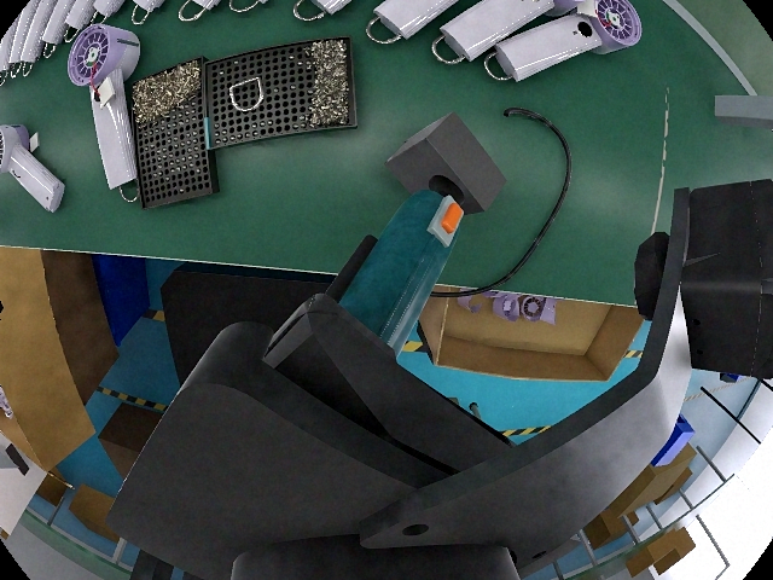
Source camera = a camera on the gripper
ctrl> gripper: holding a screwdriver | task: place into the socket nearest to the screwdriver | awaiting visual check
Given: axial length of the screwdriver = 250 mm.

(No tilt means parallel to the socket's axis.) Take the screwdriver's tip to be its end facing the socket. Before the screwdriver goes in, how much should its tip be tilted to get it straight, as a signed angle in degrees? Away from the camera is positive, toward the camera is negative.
-19°
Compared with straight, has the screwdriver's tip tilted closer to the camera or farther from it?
Farther from the camera.
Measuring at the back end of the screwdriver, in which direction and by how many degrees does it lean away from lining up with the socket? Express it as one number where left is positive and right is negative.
-6°
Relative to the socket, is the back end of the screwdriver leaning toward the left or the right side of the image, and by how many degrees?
Toward the right side, 6 degrees
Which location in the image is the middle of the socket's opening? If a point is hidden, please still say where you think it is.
(446, 191)
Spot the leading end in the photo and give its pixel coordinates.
(442, 195)
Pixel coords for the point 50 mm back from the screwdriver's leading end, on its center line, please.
(415, 244)
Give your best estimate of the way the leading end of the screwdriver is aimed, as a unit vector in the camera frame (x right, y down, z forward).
[0.42, -0.73, 0.53]
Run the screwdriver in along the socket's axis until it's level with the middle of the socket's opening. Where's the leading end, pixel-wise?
(446, 191)
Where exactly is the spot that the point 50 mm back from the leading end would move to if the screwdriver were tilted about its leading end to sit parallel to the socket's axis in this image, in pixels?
(398, 250)
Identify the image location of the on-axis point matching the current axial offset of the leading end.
(442, 196)
